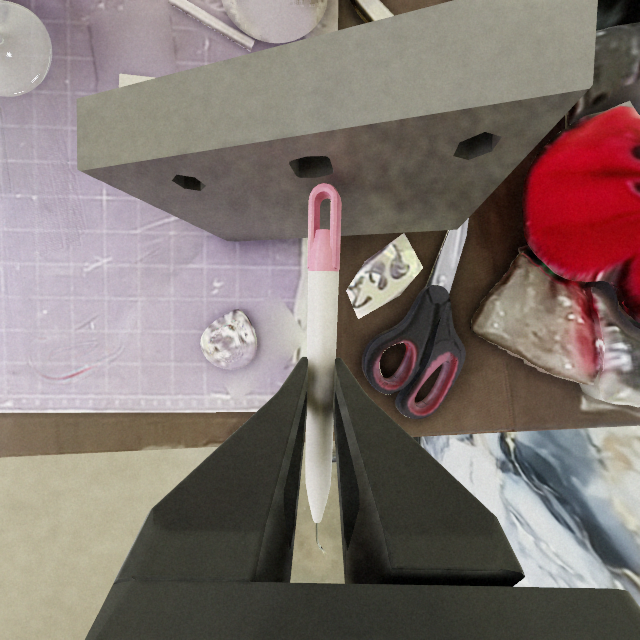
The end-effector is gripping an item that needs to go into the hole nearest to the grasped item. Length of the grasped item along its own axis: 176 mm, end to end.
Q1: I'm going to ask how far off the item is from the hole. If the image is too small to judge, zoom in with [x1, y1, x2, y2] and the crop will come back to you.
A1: [190, 100, 390, 300]
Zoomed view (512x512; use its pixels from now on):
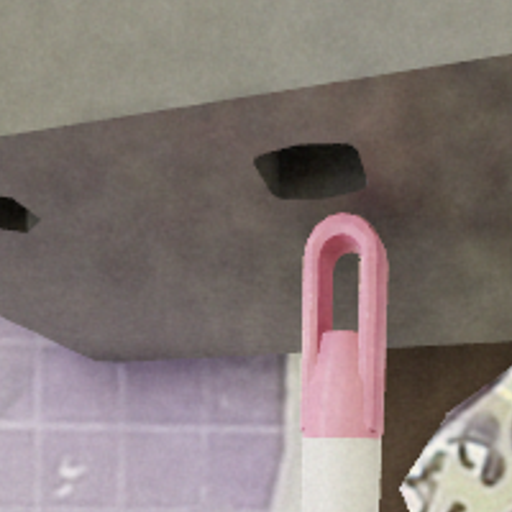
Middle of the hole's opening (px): (312, 173)
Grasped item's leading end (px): (347, 219)
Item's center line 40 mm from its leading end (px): (340, 482)
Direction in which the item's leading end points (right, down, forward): [0.02, -0.98, -0.17]
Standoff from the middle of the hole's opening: 3 mm
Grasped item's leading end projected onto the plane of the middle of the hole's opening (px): (348, 198)
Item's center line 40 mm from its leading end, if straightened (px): (341, 481)

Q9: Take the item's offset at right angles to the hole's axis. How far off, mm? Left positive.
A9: -5 mm

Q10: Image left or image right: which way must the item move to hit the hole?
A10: Image left

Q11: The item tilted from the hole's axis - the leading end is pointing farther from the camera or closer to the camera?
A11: Closer

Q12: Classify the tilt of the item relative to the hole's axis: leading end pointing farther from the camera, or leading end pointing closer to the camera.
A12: Closer

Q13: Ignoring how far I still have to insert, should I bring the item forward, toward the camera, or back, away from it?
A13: I should bring it forward.

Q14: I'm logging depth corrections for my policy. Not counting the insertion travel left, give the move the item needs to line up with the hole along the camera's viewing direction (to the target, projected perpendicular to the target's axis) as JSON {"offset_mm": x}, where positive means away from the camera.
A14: {"offset_mm": -6}

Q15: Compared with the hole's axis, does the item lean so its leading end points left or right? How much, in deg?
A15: 0 degrees
